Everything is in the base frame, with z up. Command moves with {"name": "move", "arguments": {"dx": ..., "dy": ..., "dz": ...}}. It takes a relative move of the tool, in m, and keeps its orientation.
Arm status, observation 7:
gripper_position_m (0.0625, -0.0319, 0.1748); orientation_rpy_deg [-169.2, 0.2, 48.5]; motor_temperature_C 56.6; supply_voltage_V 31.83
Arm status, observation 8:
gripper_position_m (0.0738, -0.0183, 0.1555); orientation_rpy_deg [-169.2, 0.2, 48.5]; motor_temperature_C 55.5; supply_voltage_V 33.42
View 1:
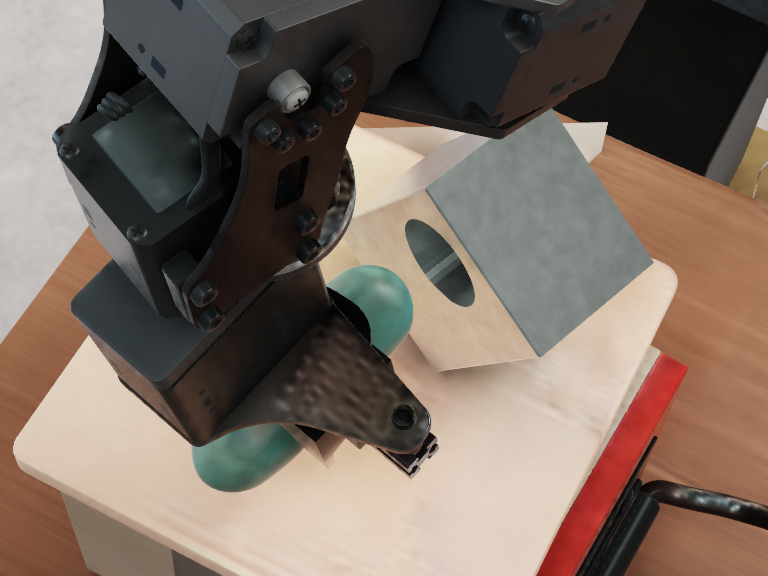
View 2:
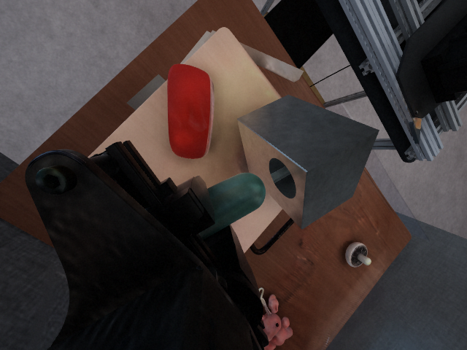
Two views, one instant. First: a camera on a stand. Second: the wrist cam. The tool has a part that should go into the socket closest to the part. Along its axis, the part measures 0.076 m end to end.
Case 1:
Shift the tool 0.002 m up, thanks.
{"name": "move", "arguments": {"dx": 0.0000, "dy": 0.0000, "dz": 0.0020}}
